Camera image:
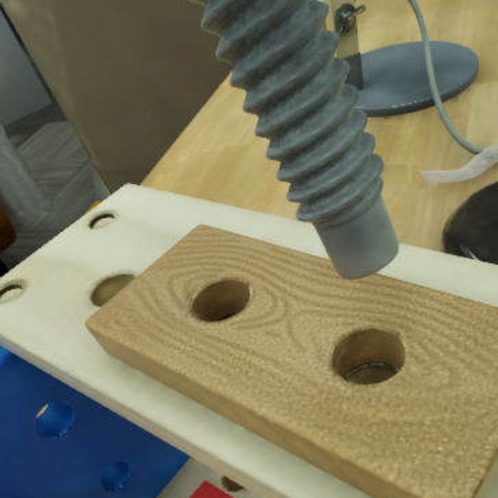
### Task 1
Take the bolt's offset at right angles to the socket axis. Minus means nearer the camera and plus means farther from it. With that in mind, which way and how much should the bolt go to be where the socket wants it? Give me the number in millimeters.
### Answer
+7.3 mm
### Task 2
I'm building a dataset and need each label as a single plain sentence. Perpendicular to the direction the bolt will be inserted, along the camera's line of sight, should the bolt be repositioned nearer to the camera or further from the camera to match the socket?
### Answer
It should be repositioned further from the camera.
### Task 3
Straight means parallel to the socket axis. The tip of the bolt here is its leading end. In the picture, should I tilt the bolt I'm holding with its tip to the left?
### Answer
Yes
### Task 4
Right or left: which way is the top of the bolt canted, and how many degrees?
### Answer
Left, 15 degrees
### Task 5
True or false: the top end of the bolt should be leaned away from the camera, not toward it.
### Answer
False
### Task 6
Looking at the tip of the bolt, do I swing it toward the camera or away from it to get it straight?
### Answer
Away
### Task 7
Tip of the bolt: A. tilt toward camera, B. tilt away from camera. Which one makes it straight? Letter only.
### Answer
B
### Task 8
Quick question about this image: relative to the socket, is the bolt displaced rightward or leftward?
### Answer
It's displaced rightward.
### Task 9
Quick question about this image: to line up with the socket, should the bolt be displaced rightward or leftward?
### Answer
It should be displaced leftward.
